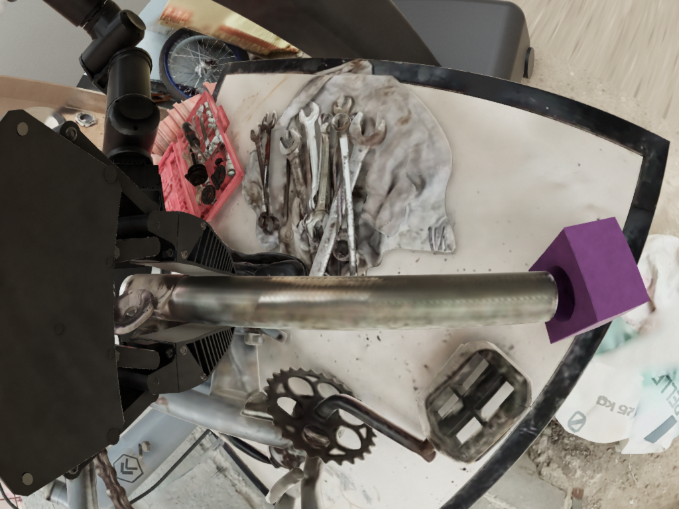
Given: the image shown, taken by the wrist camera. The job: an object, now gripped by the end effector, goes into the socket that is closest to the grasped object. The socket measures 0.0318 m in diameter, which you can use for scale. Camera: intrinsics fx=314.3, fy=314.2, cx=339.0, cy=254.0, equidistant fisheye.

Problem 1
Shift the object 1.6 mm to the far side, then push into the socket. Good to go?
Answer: No. That move goes the wrong way. Swing the object's rear end 9° toward the bottom of the picture, pivoting on its leading end. Shift the object 1.6 mm to the near side. Then slide it straight in.

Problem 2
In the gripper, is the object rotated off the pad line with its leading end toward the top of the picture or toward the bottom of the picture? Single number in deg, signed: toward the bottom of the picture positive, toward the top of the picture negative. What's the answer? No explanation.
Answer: 0
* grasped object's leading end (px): (545, 296)
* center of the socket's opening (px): (558, 294)
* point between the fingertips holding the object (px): (217, 299)
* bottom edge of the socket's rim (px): (564, 322)
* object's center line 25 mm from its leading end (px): (505, 298)
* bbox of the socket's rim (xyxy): [544, 265, 574, 322]
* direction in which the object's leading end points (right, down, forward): [0.99, -0.02, -0.12]
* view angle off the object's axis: 59°
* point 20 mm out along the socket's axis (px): (528, 302)
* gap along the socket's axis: 7.8 mm
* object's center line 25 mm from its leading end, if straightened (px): (506, 306)
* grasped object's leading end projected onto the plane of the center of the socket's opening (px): (556, 293)
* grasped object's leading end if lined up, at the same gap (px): (547, 297)
